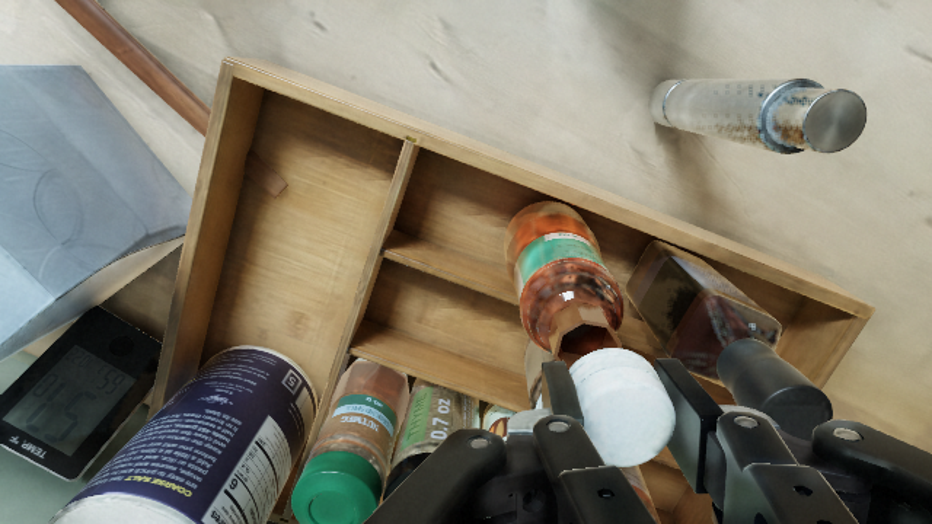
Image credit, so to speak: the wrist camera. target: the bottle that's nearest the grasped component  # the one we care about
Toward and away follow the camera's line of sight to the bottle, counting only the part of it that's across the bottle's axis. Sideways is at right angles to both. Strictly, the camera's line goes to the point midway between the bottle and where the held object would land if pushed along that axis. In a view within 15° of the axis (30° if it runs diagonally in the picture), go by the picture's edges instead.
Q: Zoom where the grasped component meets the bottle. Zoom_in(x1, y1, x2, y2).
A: zoom_in(490, 290, 680, 480)
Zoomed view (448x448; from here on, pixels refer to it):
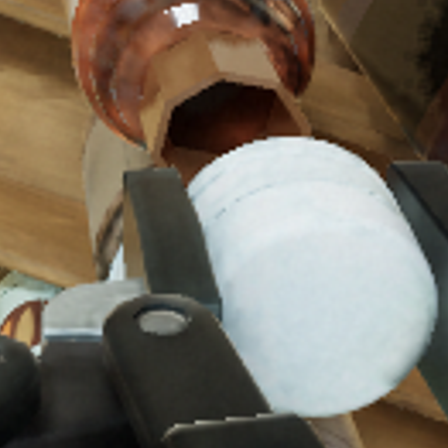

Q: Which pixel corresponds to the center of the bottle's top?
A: (230,143)

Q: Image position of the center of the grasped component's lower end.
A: (282,236)

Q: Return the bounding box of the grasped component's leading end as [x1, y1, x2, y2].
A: [169, 134, 396, 332]

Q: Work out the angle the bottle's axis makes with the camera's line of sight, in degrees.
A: 30 deg

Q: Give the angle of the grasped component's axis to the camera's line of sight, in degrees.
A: 33 deg

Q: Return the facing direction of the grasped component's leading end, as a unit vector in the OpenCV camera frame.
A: [0.03, -0.30, 0.95]

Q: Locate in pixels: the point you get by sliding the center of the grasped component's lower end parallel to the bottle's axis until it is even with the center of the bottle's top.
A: (242,139)

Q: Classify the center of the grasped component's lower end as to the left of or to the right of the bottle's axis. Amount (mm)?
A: right, 1.9 mm

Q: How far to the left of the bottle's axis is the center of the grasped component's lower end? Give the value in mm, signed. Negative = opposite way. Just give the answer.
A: -1.9
